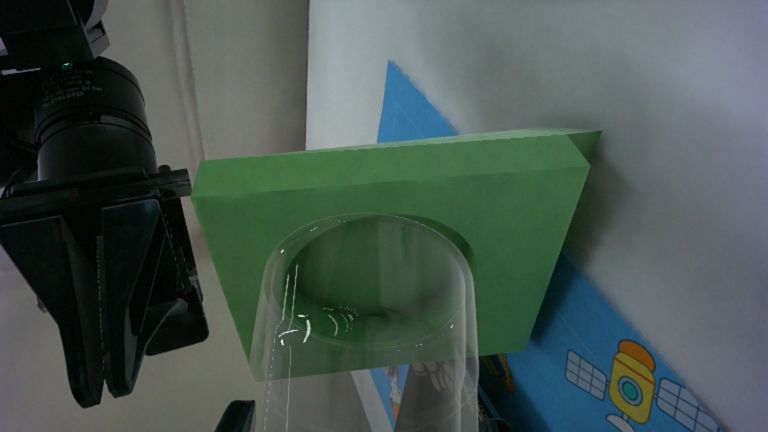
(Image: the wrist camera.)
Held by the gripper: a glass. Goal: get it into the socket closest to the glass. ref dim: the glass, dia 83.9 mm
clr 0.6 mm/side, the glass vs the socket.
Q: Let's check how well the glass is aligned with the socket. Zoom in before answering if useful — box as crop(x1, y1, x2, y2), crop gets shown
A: crop(180, 22, 590, 432)
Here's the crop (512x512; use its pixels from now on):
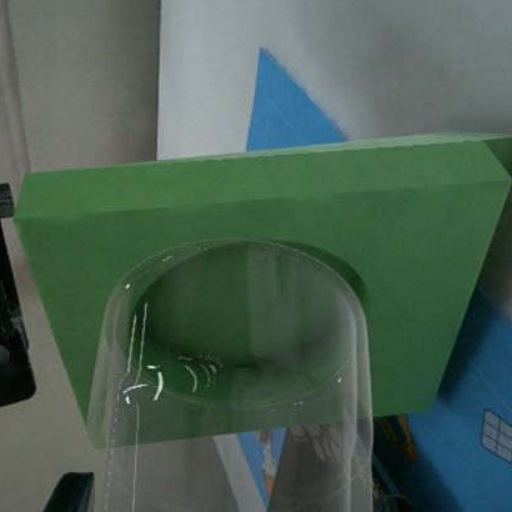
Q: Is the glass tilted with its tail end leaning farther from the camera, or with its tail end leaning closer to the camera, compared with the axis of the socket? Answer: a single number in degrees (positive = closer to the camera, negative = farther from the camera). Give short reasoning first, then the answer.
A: Leading end at (235, 335)
50 mm back along its center line: (227, 482)
If it were straight, that would be at (255, 483)
The difference has a component of 3.5 px closer to the camera
At about 1.81 px/mm, that's 3.5 / 1.81 = 1.9 mm
Its tail end leans asin(1.9 / 50) = 2° that way, so its leading end points farther from the camera
Final answer: 2
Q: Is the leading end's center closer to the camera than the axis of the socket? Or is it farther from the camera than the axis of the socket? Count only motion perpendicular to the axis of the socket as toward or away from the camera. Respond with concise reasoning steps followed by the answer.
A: Leading end at (235, 335), socket at (252, 330)
Gap along the axis ≈ 10.7 mm
Pushed straight in, it lands at (232, 310)
Its miss has a component of 23.0 px closer to the camera
Scale that way ≈ 1.89 px/mm
Offset = 23.0 / 1.89 = 12.2 mm
Final answer: closer
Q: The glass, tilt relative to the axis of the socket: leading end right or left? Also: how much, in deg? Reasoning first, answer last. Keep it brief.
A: Leading end at (235, 335)
50 mm back along its center line: (227, 482)
If it were straight, that would be at (255, 483)
The difference has a component of 26.9 px left
At about 3.83 px/mm, that's 26.9 / 3.83 = 7.0 mm
Its tail end leans asin(7.0 / 50) = 8° that way, so its leading end points right
Final answer: right, 8°
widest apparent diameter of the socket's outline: 244 px
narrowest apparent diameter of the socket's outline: 157 px
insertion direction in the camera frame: [-0.13, -0.66, 0.74]
